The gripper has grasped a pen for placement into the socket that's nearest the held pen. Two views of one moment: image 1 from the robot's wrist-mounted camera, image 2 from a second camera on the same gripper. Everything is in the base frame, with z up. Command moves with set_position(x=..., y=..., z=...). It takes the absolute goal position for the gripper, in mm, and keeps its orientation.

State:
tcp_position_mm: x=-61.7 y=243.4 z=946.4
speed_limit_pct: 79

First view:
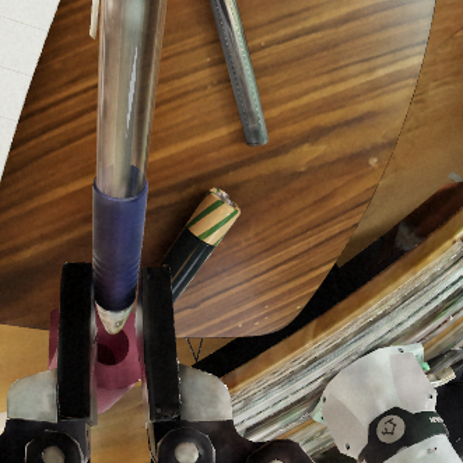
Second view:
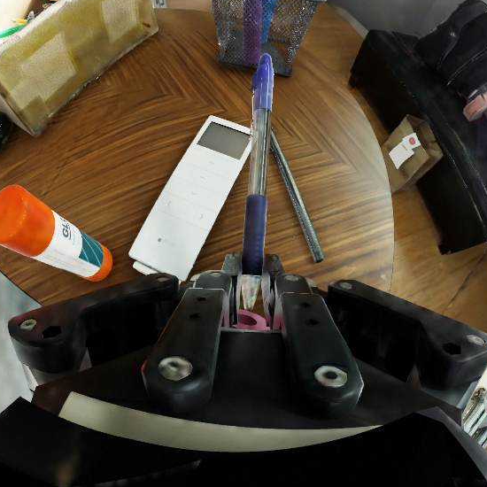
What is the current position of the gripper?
x=-61.7 y=243.4 z=946.4
